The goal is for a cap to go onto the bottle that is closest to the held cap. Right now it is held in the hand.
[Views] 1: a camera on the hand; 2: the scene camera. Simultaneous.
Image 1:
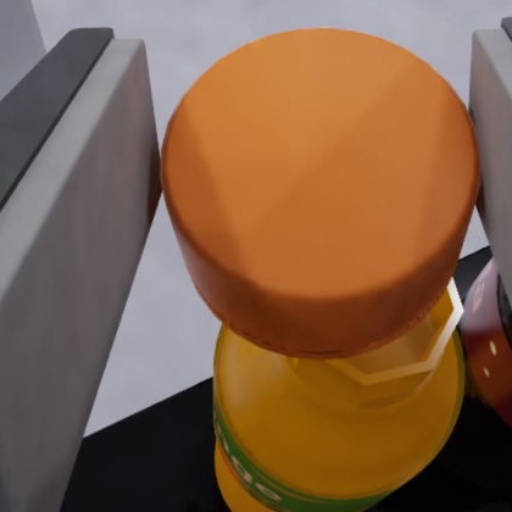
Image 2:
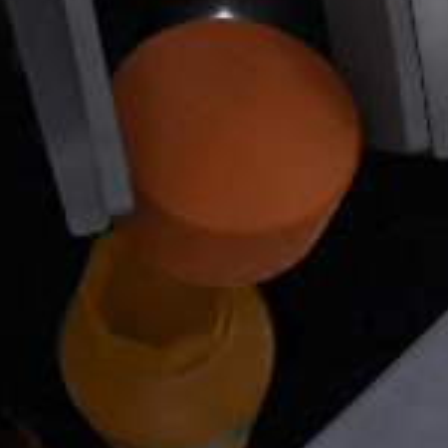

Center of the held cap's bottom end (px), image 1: (322, 224)
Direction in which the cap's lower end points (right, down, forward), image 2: [-0.06, 0.22, 0.97]
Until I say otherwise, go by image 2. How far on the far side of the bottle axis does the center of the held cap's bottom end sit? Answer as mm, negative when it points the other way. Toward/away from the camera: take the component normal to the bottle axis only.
+4
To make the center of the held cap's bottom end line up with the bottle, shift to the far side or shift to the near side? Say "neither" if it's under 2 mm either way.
Near side
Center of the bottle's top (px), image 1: (376, 295)
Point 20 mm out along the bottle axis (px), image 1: (402, 244)
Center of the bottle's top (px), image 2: (155, 282)
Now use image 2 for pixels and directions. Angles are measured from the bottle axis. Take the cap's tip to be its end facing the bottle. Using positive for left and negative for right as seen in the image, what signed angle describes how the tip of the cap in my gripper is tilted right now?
6.7°
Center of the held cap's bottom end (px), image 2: (217, 180)
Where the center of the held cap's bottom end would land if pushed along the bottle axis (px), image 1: (300, 304)
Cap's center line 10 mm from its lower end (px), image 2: (227, 145)
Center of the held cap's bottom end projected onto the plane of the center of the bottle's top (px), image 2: (215, 256)
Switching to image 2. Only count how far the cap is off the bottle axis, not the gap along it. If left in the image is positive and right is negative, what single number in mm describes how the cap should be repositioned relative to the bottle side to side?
+11 mm
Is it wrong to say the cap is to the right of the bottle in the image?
No
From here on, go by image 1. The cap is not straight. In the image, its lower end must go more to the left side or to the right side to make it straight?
left
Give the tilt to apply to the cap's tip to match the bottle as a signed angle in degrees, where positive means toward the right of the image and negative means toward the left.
-6.7°
